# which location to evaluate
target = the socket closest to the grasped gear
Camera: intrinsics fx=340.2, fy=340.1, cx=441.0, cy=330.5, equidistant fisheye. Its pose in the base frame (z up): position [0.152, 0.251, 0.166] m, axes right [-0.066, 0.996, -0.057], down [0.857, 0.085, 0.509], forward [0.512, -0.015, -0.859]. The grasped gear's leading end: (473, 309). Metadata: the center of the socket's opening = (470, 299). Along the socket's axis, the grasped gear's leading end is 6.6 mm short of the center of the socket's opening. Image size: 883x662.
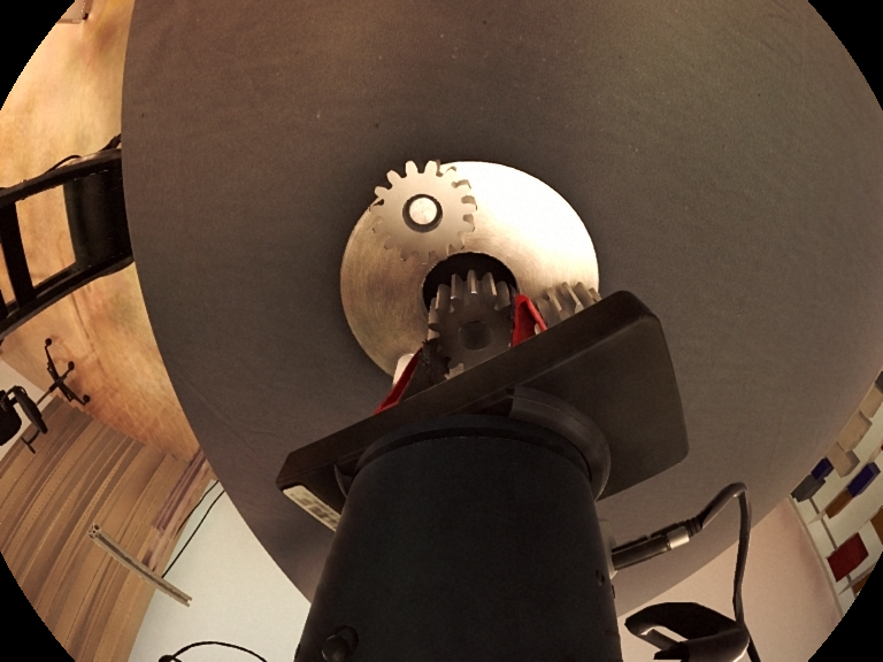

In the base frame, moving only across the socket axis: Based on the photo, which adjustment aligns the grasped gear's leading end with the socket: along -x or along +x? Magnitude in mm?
-x, 2.3 mm
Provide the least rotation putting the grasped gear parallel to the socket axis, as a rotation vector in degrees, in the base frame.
[1, -1, 0]
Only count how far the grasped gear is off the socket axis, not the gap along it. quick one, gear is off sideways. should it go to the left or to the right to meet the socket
to the left
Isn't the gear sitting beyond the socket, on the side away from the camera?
Yes
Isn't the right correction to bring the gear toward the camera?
Yes
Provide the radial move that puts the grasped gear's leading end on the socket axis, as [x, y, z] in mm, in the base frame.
[-2.3, -1.6, 0.0]
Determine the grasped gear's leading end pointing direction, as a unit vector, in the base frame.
[-0.01, -0.01, -1.00]
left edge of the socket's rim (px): (421, 302)
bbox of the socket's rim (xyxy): [421, 252, 519, 341]
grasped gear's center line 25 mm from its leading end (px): (475, 336)
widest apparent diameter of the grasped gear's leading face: 84 px
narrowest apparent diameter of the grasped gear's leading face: 74 px
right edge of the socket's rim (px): (519, 297)
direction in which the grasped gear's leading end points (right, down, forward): [0.04, -0.52, 0.85]
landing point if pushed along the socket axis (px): (472, 303)
